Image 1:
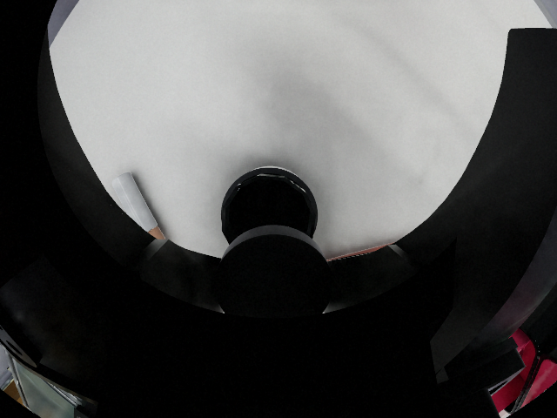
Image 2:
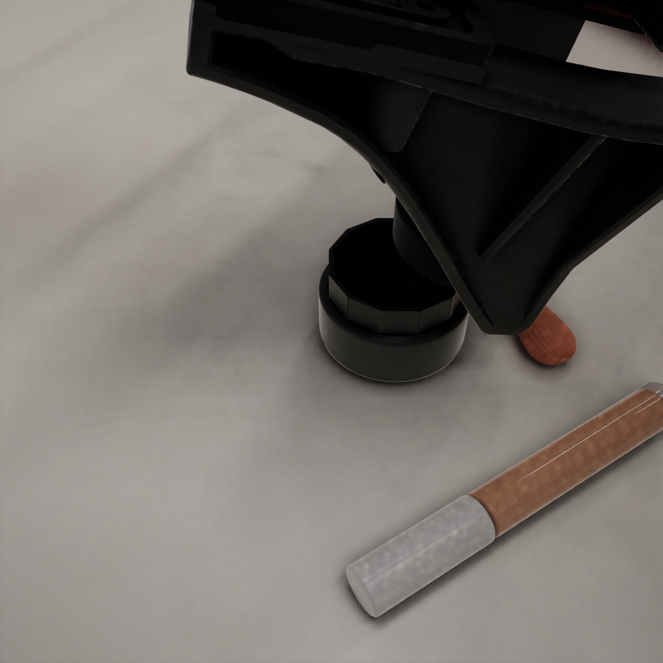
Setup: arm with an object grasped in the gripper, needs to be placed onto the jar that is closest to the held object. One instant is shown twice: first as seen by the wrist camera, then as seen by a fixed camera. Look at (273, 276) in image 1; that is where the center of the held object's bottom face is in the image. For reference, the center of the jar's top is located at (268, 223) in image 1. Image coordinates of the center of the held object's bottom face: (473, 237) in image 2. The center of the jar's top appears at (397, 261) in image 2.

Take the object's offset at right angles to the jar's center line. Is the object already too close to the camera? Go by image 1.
No

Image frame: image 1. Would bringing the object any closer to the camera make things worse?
No

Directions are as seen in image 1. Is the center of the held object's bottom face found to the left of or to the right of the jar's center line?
right

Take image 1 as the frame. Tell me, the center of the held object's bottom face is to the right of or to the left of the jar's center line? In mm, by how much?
right, 4 mm
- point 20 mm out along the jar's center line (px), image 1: (265, 238)
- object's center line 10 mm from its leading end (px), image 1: (273, 288)
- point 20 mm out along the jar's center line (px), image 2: (402, 207)
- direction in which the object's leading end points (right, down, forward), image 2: [-0.01, 0.69, 0.72]
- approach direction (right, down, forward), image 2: [0.00, 0.67, 0.74]
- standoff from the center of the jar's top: 6 mm
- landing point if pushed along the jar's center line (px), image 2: (470, 251)
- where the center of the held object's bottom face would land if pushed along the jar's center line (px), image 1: (273, 270)
